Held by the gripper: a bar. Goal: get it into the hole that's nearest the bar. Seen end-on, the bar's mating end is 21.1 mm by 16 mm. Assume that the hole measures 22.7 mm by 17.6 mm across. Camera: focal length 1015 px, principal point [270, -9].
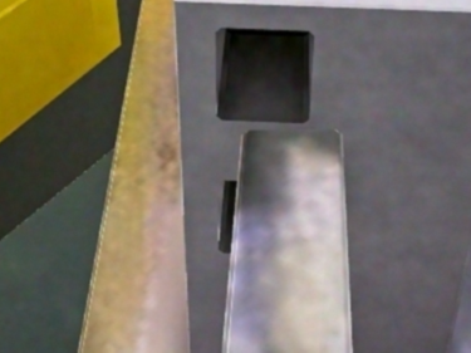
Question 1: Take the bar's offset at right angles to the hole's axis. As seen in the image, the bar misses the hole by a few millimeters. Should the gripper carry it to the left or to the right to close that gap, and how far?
To the left, 5.8 mm
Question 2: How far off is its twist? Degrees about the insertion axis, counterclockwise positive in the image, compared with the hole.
+4
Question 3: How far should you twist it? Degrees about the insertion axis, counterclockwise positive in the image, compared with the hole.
-4
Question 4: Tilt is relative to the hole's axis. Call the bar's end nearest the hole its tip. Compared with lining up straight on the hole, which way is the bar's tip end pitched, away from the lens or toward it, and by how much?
Away from the lens, 7°
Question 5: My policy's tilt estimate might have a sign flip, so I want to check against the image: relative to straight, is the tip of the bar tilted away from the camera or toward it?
The tip is tilted away from the camera.
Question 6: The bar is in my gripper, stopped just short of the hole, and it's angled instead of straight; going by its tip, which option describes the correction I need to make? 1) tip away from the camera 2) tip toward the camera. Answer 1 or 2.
2
